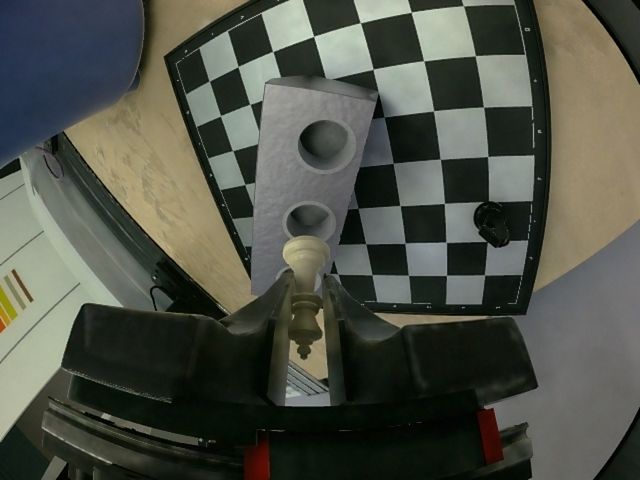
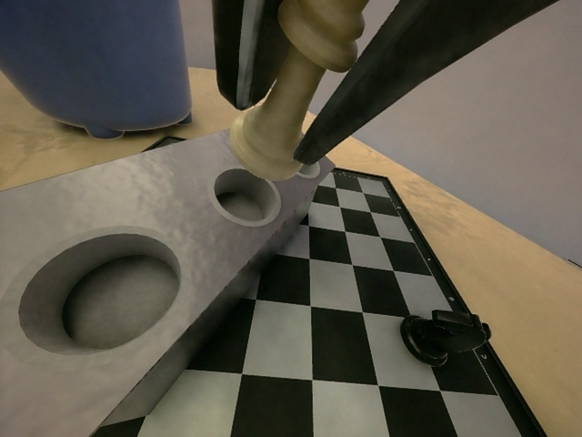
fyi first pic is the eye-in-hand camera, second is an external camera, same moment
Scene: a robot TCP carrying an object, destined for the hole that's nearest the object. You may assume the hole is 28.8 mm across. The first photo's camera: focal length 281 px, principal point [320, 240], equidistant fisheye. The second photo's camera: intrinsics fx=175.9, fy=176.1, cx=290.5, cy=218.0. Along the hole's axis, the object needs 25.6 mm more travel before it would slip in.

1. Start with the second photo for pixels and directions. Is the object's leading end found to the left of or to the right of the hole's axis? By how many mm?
Left, 1 mm
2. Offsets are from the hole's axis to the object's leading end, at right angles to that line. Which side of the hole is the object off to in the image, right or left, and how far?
Left, 1 mm
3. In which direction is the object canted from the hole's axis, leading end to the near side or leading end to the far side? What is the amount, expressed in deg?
Far side, 10 degrees
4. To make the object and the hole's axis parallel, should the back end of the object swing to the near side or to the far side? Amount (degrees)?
Far side, 10 degrees
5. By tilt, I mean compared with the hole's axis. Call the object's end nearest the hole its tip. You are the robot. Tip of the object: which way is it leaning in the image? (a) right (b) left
a
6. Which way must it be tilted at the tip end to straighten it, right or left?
left
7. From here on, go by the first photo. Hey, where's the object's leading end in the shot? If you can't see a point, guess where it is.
[306, 250]
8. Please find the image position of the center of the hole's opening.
[309, 224]
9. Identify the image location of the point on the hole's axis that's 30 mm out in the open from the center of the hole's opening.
[308, 255]
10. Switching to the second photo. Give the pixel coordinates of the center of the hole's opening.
[247, 193]
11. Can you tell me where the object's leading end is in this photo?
[268, 149]
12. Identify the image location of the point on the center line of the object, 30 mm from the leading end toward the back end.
[312, 50]
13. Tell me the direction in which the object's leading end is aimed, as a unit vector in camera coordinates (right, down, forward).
[-0.42, 0.35, 0.84]
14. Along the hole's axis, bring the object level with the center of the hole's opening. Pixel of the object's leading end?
[245, 192]
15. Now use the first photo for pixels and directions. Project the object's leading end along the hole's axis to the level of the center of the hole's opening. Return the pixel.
[307, 224]
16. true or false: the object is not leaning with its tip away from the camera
true
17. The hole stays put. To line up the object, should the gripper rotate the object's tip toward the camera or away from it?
Rotate the tip 10° away from the camera.
